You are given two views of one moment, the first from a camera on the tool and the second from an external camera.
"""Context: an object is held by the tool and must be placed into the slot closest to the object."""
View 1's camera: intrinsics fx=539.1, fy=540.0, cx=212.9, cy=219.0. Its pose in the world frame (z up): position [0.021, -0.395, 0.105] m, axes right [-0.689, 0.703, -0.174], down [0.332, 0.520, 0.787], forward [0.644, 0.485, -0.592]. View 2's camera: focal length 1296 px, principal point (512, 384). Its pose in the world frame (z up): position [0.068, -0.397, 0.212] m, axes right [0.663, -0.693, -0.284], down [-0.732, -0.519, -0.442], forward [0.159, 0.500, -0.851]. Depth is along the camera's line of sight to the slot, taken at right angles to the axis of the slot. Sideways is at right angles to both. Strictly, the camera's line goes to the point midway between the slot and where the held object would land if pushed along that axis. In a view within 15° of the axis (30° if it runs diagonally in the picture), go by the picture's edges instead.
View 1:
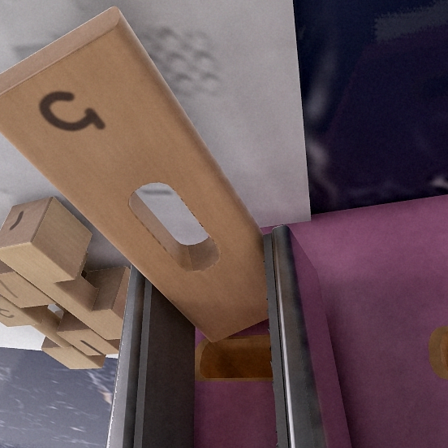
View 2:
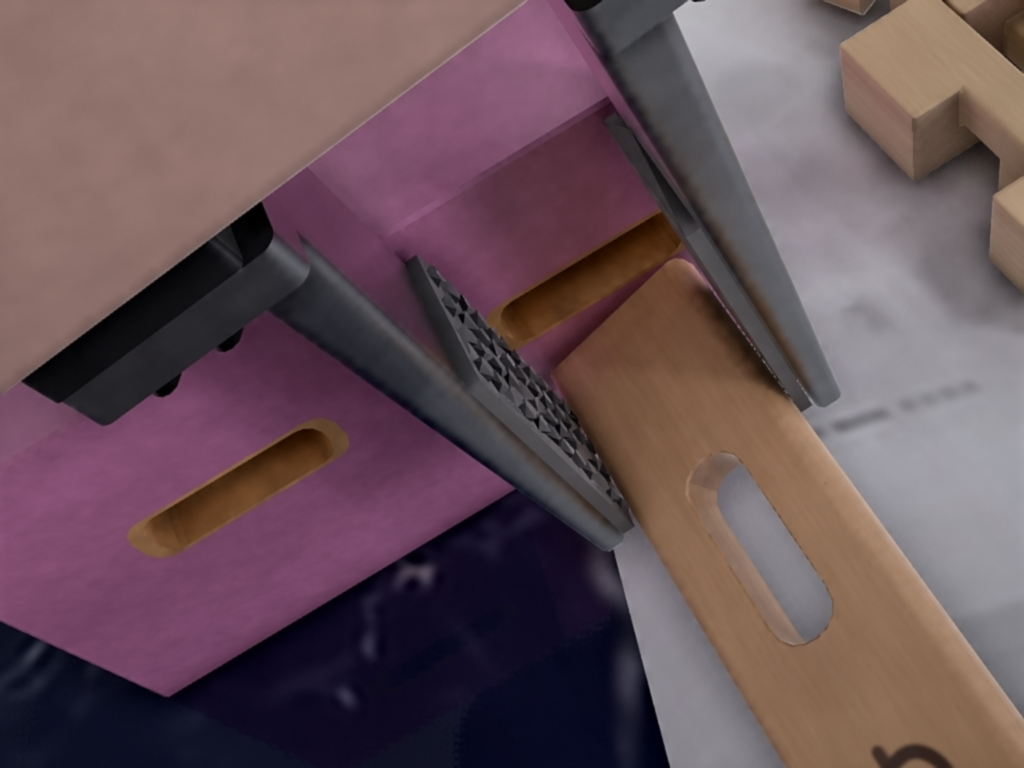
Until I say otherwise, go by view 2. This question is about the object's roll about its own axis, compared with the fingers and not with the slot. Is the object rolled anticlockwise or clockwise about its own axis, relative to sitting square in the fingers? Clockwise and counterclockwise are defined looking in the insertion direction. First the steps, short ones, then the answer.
Across its leading end, its midline runs from (559, 382) to (687, 261)
Square in the fingers, that would run from (548, 375) to (697, 270)
So it's rolled about 15° anticlockwise
Final answer: Anticlockwise
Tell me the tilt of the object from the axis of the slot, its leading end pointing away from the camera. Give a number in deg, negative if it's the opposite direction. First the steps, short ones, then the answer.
Leading end at (622, 323)
50 mm back along its center line: (789, 576)
If it were straight, that would be at (791, 578)
The difference has a component of 2.4 px nearer to the camera
At about 2.3 px/mm, that's 2.4 / 2.3 = 1.0 mm
Its back end leans asin(1.0 / 50) = 1° that way, so its leading end points further from the camera
Final answer: +1
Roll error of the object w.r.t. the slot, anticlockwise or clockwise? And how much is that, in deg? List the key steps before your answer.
Across its leading end, its midline runs from (559, 382) to (687, 261)
Matched to the slot, that would run from (543, 370) to (700, 277)
So it's rolled about 23° anticlockwise
Final answer: 23° anticlockwise
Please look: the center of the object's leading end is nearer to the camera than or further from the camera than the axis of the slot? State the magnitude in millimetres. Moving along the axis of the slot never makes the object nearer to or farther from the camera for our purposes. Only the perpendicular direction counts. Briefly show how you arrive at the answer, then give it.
View 2: leading end at (622, 323), slot at (592, 277)
View 1: leading end at (251, 311), slot at (251, 357)
Let g be the gap along the axis, d the offset away from view 2's camera, and s the offset to the right in view 2
s ≈ -0.2 mm
In view 2 it looks 8.8 mm out along the axis: 0.83 g + 0.56 d = 8.8
In view 1 it looks 8.4 mm across the axis (right is positive): 0.65 d - 0.76 s = 8.4
Solving: g = 2.0 mm, d = 12.7 mm
Final answer: 12.7 mm further
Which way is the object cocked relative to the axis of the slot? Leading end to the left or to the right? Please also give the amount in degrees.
0°
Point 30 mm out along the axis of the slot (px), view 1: (202, 301)
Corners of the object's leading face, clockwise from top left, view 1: (203, 319), (294, 278), (304, 303), (209, 346)
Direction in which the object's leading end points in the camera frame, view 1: [0.43, 0.59, 0.69]
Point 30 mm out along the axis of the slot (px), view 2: (691, 425)
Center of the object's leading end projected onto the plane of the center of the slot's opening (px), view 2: (615, 314)
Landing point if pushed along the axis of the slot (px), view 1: (254, 315)
